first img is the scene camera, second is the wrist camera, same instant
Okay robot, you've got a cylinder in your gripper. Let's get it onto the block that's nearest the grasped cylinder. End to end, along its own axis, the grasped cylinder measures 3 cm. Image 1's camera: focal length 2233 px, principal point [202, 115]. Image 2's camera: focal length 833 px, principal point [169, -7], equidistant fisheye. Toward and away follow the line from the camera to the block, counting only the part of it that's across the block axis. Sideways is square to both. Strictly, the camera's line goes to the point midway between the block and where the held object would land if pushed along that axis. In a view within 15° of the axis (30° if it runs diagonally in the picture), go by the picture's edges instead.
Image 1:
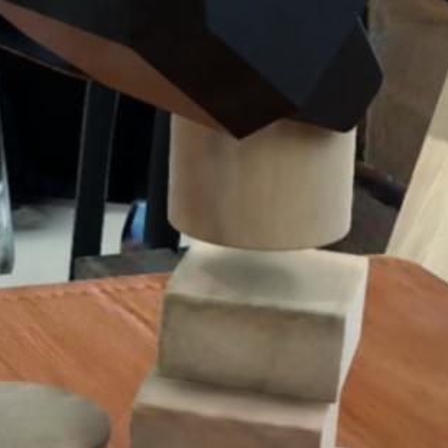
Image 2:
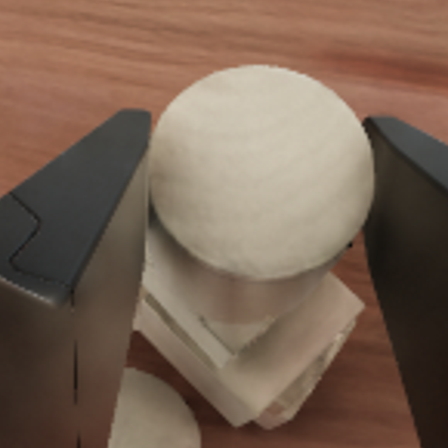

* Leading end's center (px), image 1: [258, 223]
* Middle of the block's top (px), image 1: [268, 271]
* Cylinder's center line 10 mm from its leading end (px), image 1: [262, 163]
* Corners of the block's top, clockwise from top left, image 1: [197, 230], [370, 255], [347, 316], [160, 288]
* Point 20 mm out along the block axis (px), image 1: [280, 152]
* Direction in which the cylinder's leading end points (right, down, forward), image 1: [-0.05, 0.97, 0.25]
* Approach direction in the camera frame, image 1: [-0.09, 0.96, 0.27]
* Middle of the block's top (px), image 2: [236, 236]
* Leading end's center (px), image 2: [239, 235]
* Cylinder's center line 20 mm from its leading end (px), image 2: [254, 192]
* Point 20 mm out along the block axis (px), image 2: [255, 194]
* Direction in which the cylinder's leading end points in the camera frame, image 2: [-0.03, 0.55, 0.83]
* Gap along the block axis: 8 mm
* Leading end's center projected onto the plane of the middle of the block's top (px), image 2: [232, 250]
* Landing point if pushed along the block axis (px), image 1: [253, 272]
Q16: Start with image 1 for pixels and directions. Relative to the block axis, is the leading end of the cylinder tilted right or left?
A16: Right
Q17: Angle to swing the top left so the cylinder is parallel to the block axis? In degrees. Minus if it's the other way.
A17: -2
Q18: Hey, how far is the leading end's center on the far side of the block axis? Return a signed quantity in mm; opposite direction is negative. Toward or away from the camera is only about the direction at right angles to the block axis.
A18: -1
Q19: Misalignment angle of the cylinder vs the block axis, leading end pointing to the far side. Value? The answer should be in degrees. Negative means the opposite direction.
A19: -1
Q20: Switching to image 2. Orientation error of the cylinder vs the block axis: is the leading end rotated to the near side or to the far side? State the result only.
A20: Far side
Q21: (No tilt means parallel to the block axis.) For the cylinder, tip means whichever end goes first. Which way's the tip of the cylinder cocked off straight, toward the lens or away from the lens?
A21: Away
